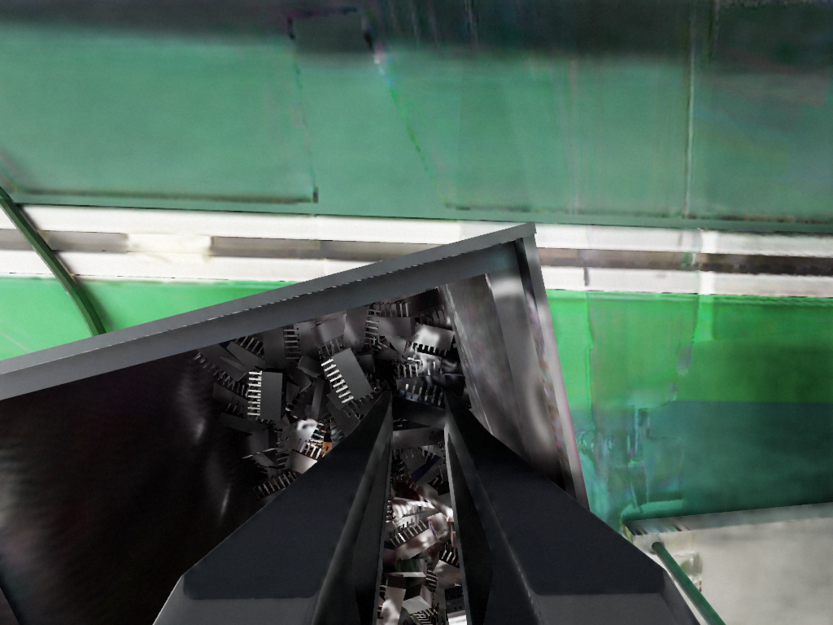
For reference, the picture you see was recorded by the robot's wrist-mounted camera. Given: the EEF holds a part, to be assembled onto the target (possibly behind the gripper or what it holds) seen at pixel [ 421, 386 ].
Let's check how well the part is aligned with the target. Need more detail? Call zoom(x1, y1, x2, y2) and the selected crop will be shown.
zoom(370, 350, 470, 450)
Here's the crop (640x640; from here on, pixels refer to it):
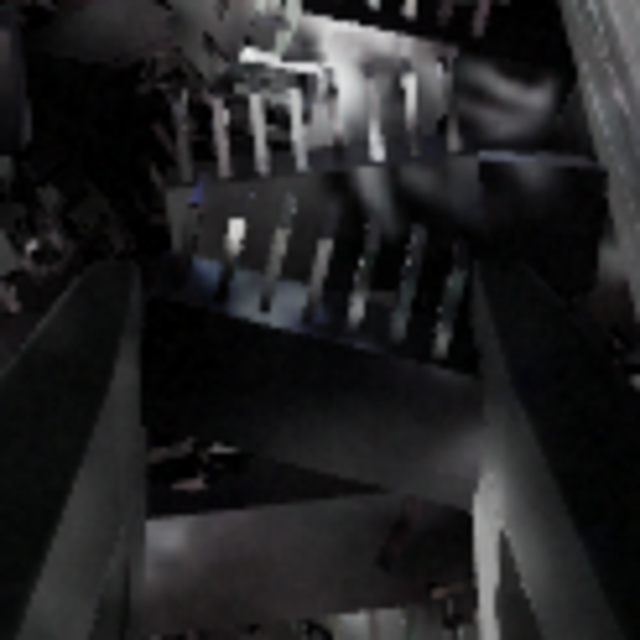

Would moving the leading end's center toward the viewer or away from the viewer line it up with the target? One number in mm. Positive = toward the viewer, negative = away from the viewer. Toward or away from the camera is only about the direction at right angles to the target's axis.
-0.2

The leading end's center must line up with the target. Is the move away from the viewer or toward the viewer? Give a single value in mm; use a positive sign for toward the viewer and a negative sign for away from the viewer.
-0.2

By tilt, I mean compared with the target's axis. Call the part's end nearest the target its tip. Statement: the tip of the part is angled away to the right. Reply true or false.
true

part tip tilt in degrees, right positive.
9.5

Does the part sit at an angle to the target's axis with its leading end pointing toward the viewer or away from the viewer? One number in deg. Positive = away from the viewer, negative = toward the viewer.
-7.4

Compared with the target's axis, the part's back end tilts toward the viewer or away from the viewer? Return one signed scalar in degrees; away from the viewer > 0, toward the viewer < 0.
7.4

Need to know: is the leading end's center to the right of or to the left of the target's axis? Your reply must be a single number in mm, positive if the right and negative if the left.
-0.5

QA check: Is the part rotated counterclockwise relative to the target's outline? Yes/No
No

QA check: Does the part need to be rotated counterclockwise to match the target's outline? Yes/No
Yes

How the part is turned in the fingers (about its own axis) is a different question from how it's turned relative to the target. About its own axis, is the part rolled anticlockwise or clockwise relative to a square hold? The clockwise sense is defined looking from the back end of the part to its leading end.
clockwise
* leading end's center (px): (330, 314)
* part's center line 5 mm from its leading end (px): (321, 362)
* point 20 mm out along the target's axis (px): (345, 369)
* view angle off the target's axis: 21.3°
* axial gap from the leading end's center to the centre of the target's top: 12.9 mm
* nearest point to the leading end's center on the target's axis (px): (339, 315)
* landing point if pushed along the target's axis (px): (322, 232)
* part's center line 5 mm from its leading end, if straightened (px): (334, 350)
